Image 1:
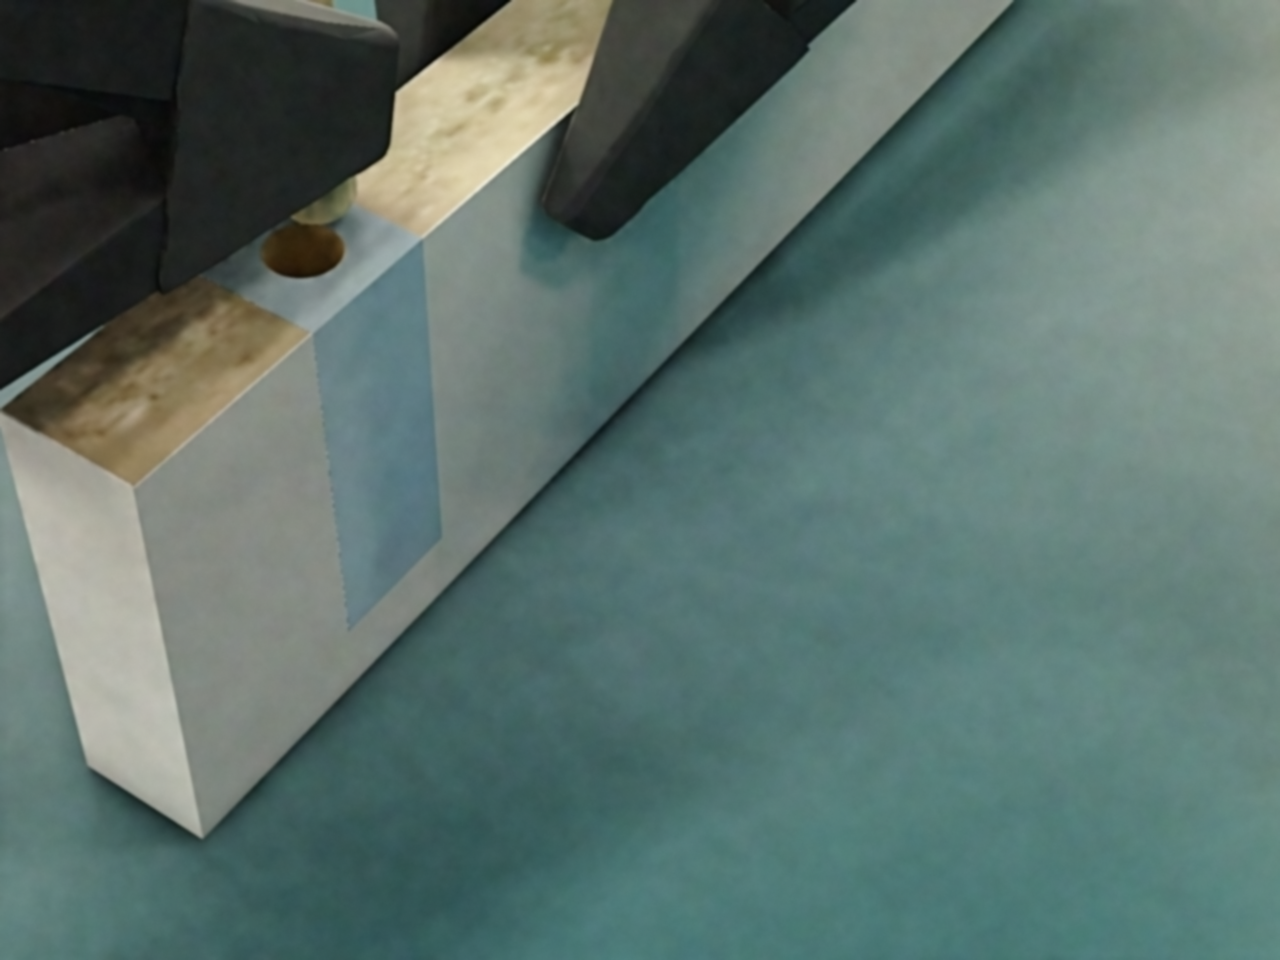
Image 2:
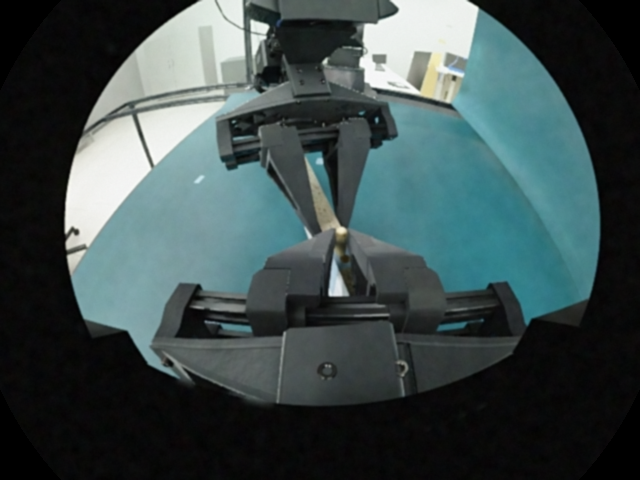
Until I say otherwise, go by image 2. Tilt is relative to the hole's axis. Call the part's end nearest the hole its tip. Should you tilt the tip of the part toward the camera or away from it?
toward
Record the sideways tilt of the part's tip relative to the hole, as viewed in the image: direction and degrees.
Right, 4°
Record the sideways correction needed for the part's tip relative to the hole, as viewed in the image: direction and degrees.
Left, 4°
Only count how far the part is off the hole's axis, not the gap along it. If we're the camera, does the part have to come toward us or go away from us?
toward us
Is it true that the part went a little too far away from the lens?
Yes
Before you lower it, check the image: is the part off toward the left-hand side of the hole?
Yes
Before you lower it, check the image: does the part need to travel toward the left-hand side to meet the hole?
No
